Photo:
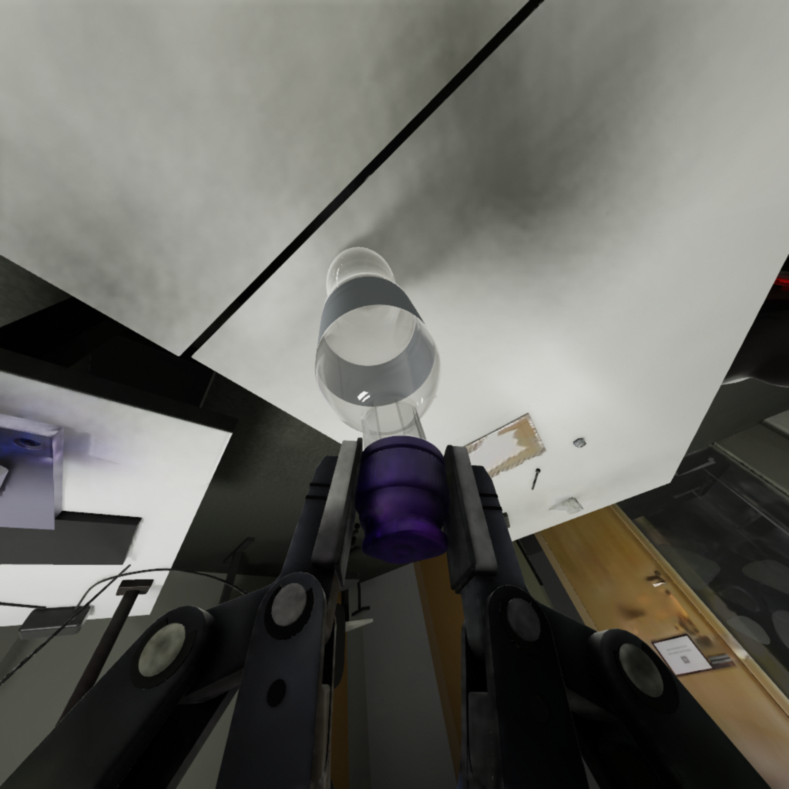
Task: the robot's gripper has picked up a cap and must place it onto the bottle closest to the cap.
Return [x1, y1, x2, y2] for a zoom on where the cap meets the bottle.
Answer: [280, 380, 520, 620]
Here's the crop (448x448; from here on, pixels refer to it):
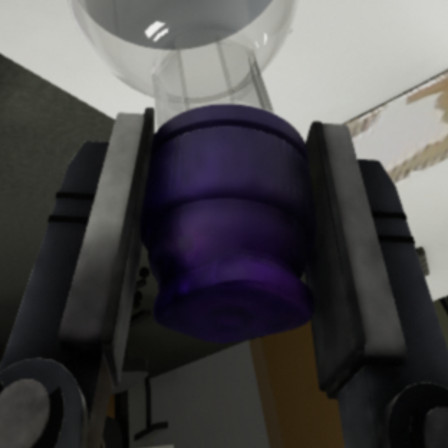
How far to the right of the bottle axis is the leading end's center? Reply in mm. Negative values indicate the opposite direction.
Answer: 0.5
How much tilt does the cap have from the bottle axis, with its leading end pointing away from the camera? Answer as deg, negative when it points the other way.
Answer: 6
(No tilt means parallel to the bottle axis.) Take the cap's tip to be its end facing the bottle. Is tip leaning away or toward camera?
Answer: away
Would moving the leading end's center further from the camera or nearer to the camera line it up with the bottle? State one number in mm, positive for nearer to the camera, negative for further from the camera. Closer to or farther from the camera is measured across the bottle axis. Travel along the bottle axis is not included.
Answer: -3.6
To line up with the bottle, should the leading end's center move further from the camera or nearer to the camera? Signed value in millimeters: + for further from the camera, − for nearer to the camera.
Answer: 3.6
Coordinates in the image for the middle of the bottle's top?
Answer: (221, 139)
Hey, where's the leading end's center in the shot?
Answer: (227, 157)
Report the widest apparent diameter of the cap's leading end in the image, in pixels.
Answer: 158 px
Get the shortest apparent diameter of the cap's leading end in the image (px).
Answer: 100 px
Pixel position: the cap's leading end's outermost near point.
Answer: (217, 102)
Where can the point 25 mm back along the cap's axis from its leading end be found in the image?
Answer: (227, 292)
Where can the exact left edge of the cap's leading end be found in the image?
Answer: (149, 163)
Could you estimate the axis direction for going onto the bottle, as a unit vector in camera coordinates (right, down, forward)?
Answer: [-0.17, -0.65, 0.74]
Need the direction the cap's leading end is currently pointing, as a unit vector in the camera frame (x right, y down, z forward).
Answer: [0.03, -0.61, 0.80]
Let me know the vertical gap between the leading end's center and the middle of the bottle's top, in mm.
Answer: 6.7 mm
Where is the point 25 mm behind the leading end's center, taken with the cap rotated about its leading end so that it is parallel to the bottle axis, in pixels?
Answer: (258, 294)
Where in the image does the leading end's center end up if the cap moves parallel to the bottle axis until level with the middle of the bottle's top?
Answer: (221, 130)
